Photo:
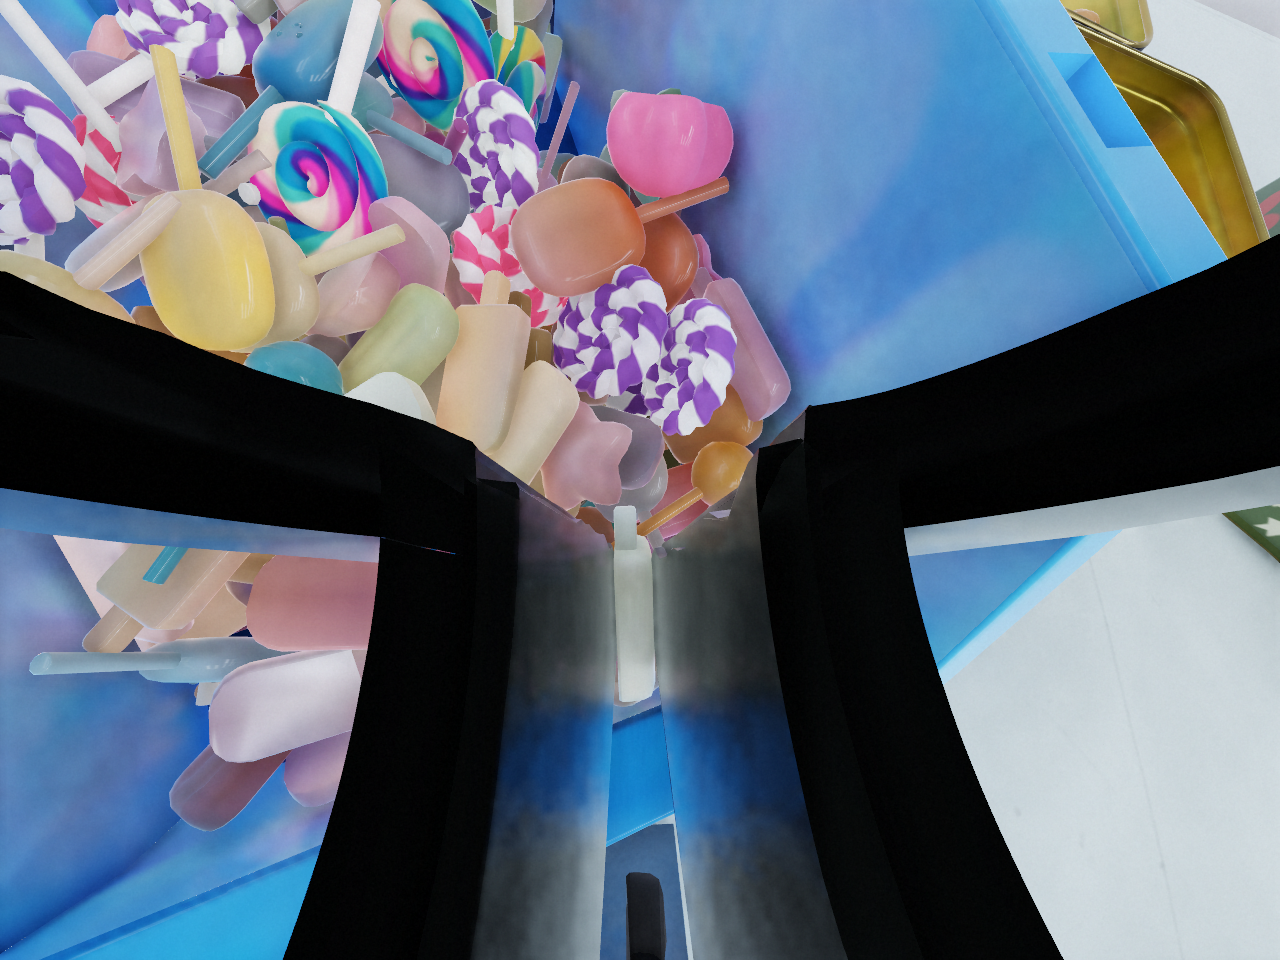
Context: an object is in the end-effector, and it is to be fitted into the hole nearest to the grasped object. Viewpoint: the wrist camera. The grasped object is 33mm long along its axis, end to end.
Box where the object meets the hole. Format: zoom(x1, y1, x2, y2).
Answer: zoom(180, 220, 920, 960)
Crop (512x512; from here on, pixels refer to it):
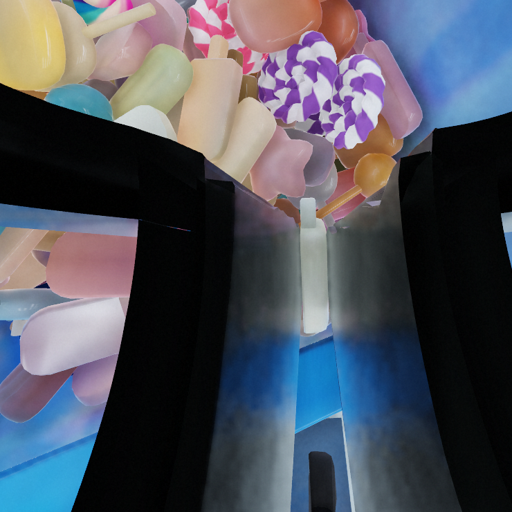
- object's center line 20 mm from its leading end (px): [313, 249]
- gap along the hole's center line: 37.8 mm
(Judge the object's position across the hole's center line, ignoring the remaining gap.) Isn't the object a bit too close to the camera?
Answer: No
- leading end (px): [315, 322]
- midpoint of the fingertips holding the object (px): [312, 221]
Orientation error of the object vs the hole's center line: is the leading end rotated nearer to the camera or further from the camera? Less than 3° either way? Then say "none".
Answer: none
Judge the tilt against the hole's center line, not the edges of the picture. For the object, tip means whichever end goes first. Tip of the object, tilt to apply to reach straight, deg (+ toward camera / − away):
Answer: 2°
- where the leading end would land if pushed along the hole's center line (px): [320, 443]
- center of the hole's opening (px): [322, 482]
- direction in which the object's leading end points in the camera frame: [0.02, 0.97, 0.24]
